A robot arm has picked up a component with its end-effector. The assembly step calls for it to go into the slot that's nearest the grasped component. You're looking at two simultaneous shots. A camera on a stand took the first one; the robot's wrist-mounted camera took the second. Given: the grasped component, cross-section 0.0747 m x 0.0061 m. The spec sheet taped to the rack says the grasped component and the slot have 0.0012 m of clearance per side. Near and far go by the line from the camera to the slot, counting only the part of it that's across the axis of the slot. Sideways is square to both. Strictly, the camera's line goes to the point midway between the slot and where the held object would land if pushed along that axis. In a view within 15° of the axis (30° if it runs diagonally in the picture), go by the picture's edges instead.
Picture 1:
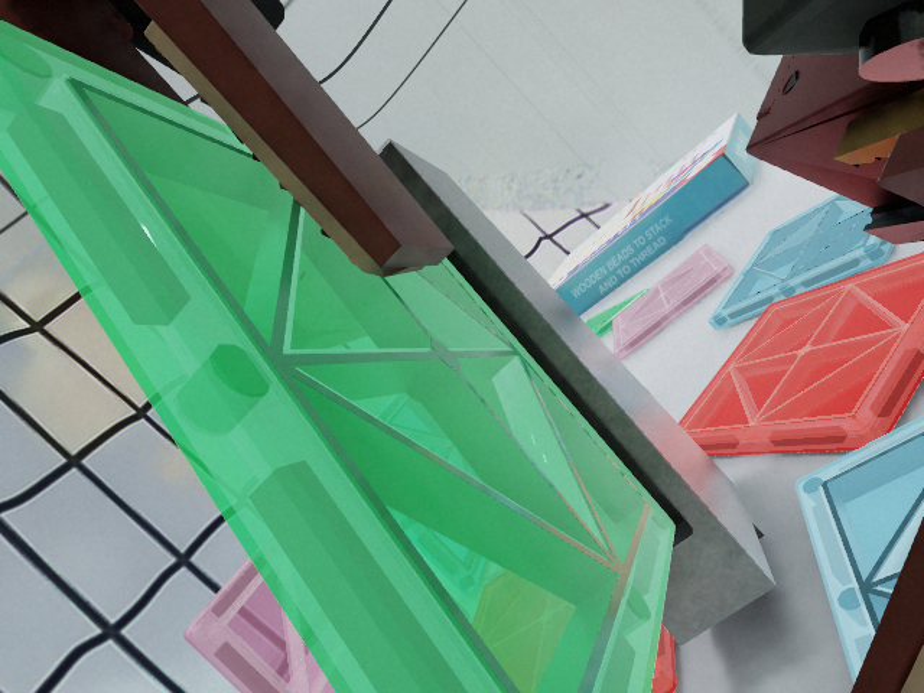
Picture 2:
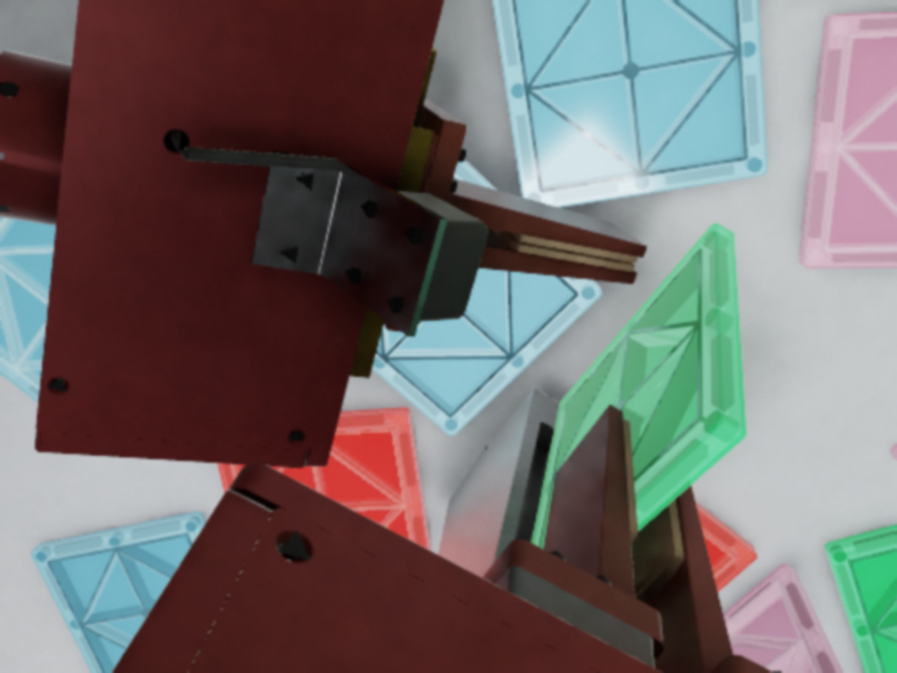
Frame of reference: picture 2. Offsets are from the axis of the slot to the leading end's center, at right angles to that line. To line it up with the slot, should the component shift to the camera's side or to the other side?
the other side
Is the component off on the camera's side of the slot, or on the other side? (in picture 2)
the camera's side
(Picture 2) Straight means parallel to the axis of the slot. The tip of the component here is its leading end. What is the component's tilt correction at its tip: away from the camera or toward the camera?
The tip needs 4° toward the camera.
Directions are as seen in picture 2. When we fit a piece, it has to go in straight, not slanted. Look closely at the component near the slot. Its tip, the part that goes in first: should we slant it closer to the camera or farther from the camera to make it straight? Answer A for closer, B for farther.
A
